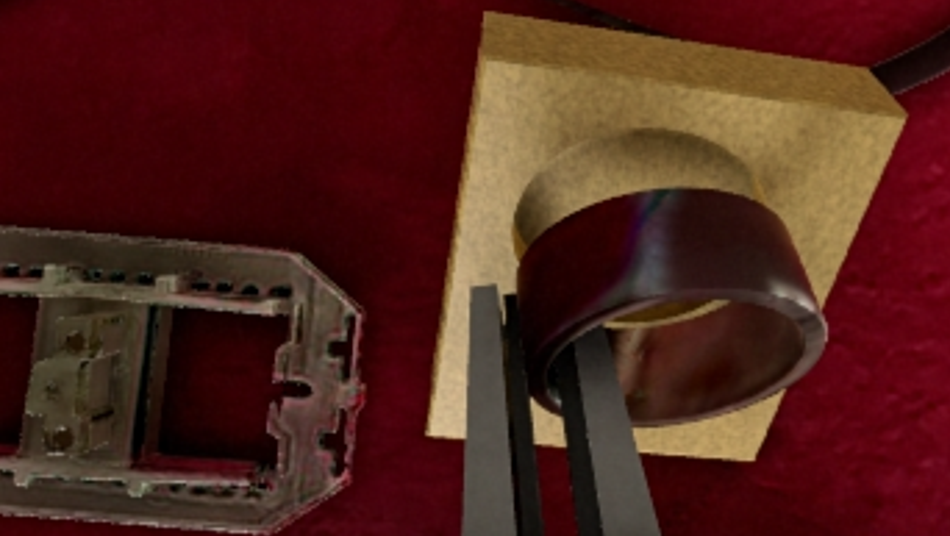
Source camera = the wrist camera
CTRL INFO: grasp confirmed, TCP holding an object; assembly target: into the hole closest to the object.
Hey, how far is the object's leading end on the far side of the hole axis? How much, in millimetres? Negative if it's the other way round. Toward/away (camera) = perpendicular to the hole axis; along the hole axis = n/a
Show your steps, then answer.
Leading end at (654, 271), hole at (641, 232)
Gap along the axis ≈ 16.7 mm
Pushed straight in, it lands at (639, 211)
Its miss has a component of 21.1 px to the near side
Scale that way ≈ 4.52 px/mm
Offset = 21.1 / 4.52 = 4.7 mm
Answer: -4.7
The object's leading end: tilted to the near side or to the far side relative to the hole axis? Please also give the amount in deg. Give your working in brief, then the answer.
Leading end at (654, 271)
10 mm back along its center line: (667, 325)
If it were straight, that would be at (664, 313)
The difference has a component of 14.6 px to the far side
At about 4.93 px/mm, that's 14.6 / 4.93 = 3.0 mm
Its tail end leans asin(3.0 / 10) = 17° that way, so its leading end points to the near side
Answer: near side, 17°
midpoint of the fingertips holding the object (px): (535, 312)
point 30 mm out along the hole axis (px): (669, 352)
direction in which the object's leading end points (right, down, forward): [-0.12, -0.74, 0.66]
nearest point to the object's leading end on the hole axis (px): (655, 293)
